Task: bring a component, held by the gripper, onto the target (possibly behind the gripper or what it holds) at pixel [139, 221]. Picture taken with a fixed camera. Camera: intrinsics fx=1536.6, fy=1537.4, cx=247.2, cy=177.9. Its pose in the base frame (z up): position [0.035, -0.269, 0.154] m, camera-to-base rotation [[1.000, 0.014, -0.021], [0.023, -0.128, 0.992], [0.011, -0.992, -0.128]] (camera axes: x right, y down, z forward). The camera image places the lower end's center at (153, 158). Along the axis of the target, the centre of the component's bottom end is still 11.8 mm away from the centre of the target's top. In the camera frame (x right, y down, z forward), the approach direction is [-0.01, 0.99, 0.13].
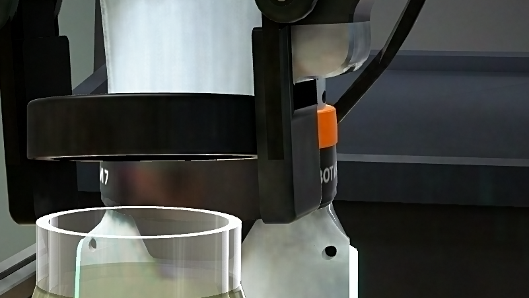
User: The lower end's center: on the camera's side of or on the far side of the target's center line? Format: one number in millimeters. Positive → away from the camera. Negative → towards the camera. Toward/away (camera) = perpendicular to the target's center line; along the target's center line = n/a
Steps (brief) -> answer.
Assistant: Lower end at (153, 158), target at (139, 221)
Gap along the axis ≈ 11.8 mm
Pushed straight on, it lands at (153, 216)
Its miss has a component of 4.8 px away from the camera
Scale that way ≈ 0.78 px/mm
Offset = 4.8 / 0.78 = 6.2 mm
Final answer: 6.2
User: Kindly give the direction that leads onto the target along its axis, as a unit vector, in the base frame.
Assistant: [0.00, 0.00, -1.00]
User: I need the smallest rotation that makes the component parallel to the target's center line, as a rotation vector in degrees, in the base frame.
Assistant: [8, 1, 0]
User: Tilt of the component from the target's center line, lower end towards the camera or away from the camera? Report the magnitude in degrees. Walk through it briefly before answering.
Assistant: If it were straight, the component would be seen about 83° from end-on
It's seen about 92° from end-on
Its rear end leans 92 - 83 = 9° away from the camera, so its lower end points towards the camera
Final answer: 9 degrees towards
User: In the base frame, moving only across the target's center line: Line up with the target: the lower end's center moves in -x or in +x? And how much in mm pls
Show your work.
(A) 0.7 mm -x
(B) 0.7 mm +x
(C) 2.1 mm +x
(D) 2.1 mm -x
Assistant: Move right ≈ -2.7 mm, along [1.00, 0.09, 0.00]
Move away from the camera ≈ -6.2 mm, along [-0.09, 1.00, 0.00]
x: -2.7 × 1.0 + -6.2 × -0.09 = -2.1 mm
Final answer: D
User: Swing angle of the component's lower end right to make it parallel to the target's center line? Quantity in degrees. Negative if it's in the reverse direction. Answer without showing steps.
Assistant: -1
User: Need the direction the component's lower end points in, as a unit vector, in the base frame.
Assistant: [0.02, -0.14, -0.99]
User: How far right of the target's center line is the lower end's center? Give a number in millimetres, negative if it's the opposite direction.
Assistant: 2.7
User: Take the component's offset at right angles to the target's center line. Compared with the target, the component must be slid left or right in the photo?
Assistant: Left
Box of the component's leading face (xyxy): [27, 154, 278, 161]
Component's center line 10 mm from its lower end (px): (152, 108)
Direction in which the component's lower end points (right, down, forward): [0.01, 1.00, -0.01]
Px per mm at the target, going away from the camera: 0.8
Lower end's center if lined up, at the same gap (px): (139, 161)
